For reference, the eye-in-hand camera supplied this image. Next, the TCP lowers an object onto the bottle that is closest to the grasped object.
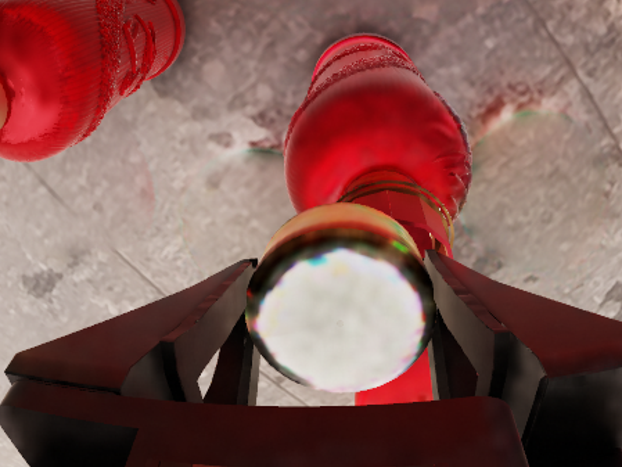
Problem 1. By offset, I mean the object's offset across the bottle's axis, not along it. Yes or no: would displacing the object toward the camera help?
No

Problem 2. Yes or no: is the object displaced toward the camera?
Yes

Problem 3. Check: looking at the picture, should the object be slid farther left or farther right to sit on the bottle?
Farther right

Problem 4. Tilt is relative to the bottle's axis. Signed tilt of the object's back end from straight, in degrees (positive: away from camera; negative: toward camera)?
-11.7°

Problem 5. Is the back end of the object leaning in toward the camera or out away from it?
toward

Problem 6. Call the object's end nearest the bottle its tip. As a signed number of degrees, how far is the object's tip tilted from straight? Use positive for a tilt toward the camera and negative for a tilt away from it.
-11.7°
